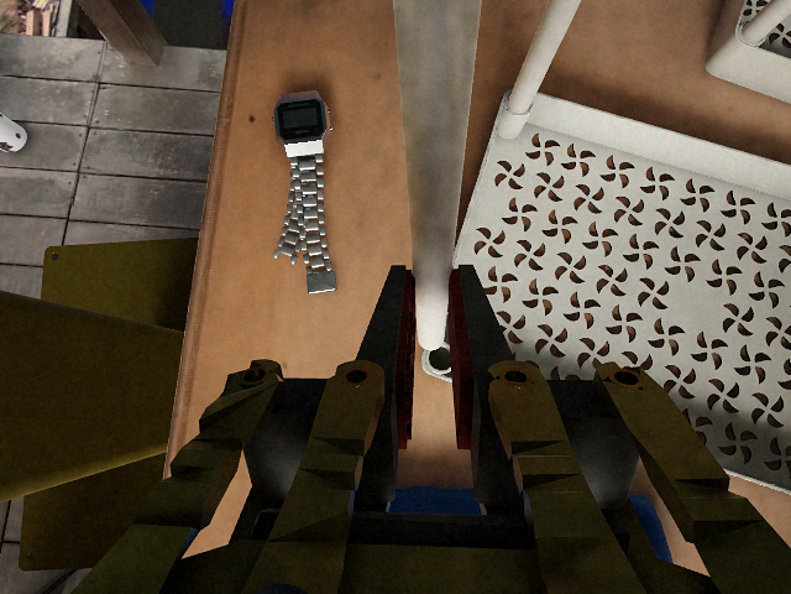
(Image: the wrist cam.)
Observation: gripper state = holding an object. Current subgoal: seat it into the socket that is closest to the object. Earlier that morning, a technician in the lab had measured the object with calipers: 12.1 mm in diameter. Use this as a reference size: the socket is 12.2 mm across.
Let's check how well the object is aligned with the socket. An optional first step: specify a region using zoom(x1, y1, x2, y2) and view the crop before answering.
zoom(370, 280, 500, 410)
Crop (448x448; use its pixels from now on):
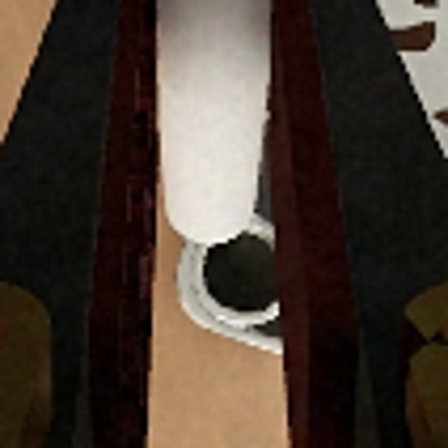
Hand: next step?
Tilt the object's tail end 4 degrees to the right and 12 degrees toward the bottom of the picture, pivoting on its leading end. Move the object 7 mm to the right and 8 mm toward the bottom of the picture. Then push it straight in.
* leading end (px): [209, 200]
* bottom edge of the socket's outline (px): [245, 312]
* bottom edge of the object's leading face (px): [210, 244]
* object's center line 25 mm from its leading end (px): [210, 138]
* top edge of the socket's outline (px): [244, 226]
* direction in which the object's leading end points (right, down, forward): [0.07, 0.38, 0.92]
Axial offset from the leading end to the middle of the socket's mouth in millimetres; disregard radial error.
Can't tell exactly when looking along the axis: roughly 0 to 24 mm. A side view would settle it.
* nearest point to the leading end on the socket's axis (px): [260, 261]
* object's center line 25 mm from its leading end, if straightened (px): [225, 181]
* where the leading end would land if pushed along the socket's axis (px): [199, 213]
